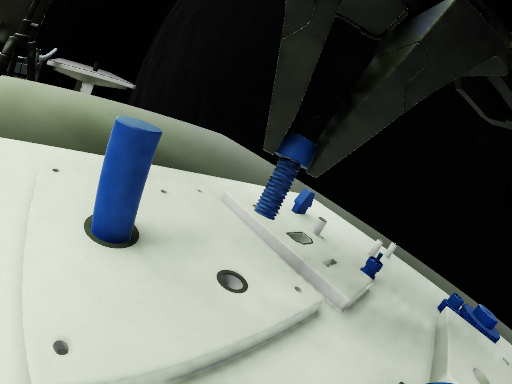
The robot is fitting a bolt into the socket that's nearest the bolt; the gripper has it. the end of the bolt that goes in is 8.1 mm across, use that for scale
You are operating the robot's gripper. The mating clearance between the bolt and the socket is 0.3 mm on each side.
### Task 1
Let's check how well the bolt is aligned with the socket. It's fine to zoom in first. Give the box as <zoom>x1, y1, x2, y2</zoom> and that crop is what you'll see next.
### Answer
<zoom>180, 110, 390, 320</zoom>
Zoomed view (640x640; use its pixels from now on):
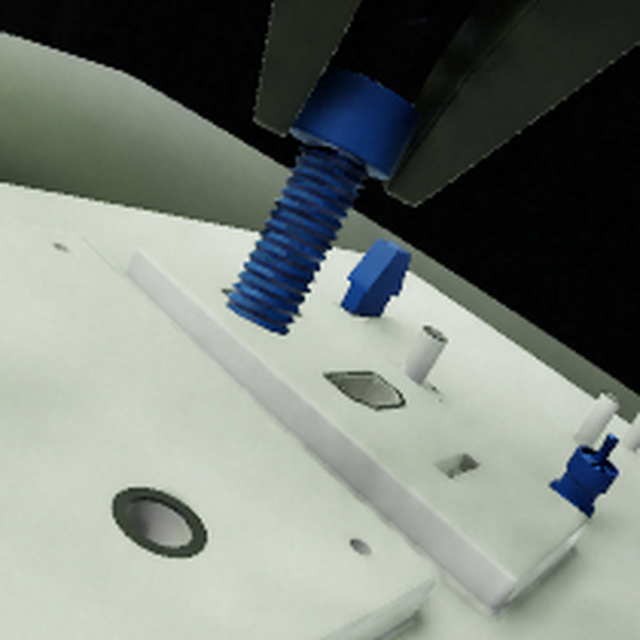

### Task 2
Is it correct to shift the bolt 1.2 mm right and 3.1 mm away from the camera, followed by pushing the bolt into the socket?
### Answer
Not yet. That move goes the wrong way. Swing the bolt's back end 11° toward the camera, pivoting on its bottom. Shift the bolt 1.2 mm right and 3.1 mm toward the camera. Then push it straight in.

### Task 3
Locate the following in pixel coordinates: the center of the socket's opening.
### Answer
[160, 521]

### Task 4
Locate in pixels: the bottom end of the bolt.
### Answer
[255, 318]

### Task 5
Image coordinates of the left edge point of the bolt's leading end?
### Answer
[222, 302]

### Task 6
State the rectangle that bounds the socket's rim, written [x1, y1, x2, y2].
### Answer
[126, 497, 193, 546]

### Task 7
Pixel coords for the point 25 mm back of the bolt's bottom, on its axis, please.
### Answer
[357, 118]

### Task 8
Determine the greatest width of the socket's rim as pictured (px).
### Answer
71 px

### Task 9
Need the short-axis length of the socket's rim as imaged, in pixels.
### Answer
41 px

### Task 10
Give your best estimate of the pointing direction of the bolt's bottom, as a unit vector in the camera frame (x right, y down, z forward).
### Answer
[-0.45, 0.89, 0.07]

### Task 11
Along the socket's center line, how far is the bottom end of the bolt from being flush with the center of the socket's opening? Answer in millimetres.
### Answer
28.0 mm

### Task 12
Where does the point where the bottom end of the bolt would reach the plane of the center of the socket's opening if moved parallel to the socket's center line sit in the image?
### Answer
[158, 504]
